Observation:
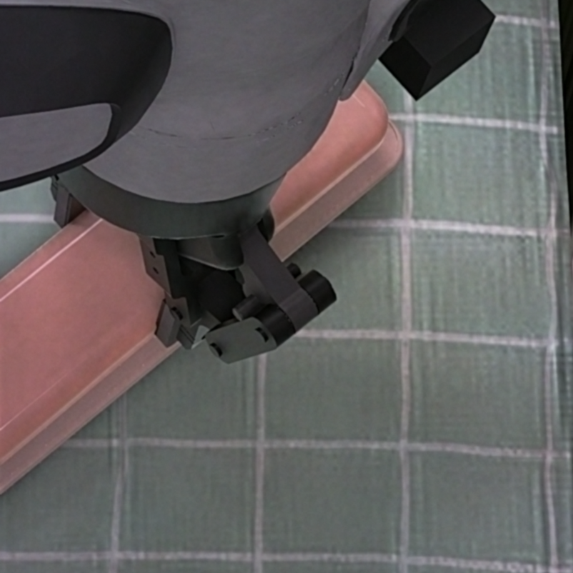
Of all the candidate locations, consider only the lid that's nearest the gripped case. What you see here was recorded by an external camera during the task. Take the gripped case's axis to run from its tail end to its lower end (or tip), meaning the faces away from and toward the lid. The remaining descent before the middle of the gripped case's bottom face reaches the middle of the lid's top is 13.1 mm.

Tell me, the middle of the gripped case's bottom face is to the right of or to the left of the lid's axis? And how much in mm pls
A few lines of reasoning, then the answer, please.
Lower end at (136, 266), lid at (153, 280)
Gap along the axis ≈ 13.1 mm
Pushed straight on, it lands at (137, 277)
Its miss has a component of 15.8 px to the left
Scale that way ≈ 2.99 px/mm
Offset = 15.8 / 2.99 = 5.3 mm
Final answer: 5.3 mm left
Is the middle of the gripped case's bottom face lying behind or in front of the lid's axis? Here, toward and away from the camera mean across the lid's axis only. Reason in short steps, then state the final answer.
Lower end at (136, 266), lid at (153, 280)
Gap along the axis ≈ 13.1 mm
Pushed straight on, it lands at (137, 277)
Its miss has a component of 4.1 px away from the viewer
Scale that way ≈ 2.84 px/mm
Offset = 4.1 / 2.84 = 1.4 mm
Final answer: Behind
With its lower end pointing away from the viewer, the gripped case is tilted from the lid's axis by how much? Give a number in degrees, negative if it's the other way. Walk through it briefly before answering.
If it were straight, the gripped case would be seen about 18° from end-on
It's seen about 14° from end-on
Its tail end leans 18 - 14 = 4° toward the viewer, so its lower end points away from the viewer
Final answer: +4
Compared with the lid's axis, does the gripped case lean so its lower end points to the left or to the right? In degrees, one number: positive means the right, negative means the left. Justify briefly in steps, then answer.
Lower end at (136, 266)
20 mm back along its center line: (133, 251)
If it were straight, that would be at (134, 247)
The difference has a component of 0.6 px to the left
At about 3.09 px/mm, that's 0.6 / 3.09 = 0.2 mm
Its tail end leans asin(0.2 / 20) = 1° that way, so its lower end points to the right
Final answer: +1
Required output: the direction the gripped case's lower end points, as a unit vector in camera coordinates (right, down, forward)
[-0.04, 0.22, 0.97]
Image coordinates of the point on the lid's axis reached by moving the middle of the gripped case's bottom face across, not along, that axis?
(152, 268)
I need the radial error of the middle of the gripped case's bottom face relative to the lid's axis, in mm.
5.5
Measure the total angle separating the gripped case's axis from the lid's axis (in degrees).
4
